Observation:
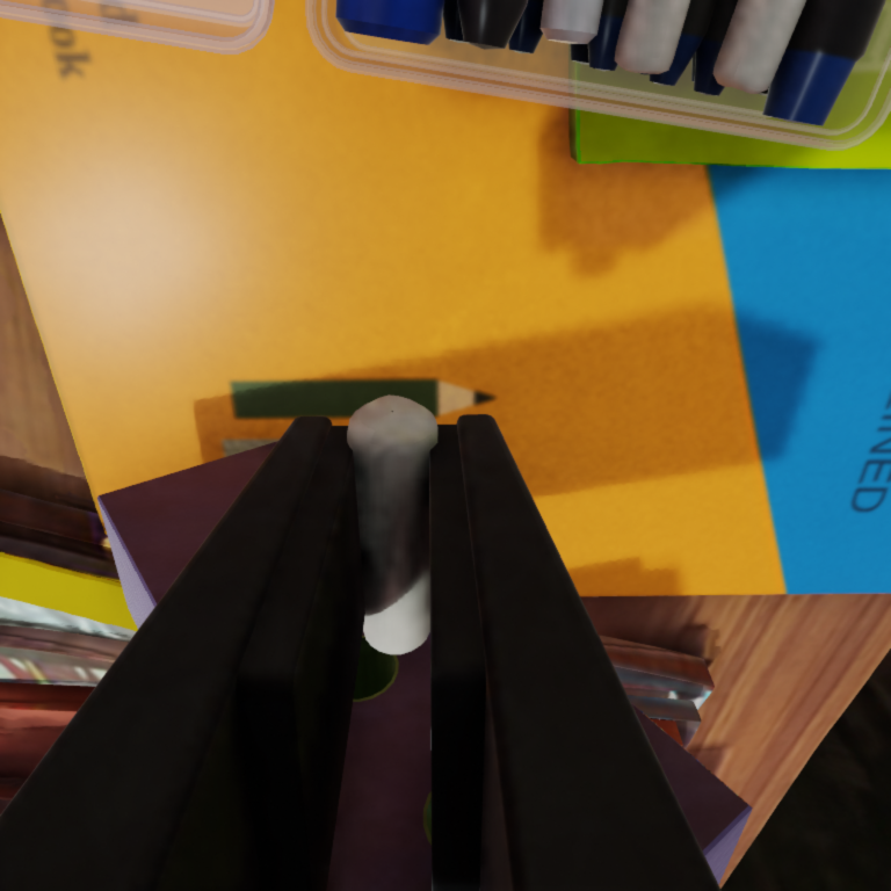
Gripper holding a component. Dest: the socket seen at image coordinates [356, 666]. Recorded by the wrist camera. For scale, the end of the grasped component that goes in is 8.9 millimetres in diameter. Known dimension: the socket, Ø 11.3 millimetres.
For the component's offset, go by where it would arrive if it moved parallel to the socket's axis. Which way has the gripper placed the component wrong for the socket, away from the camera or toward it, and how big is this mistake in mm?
Toward the camera, 9.3 mm.

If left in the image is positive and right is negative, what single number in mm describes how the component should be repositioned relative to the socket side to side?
+5.6 mm
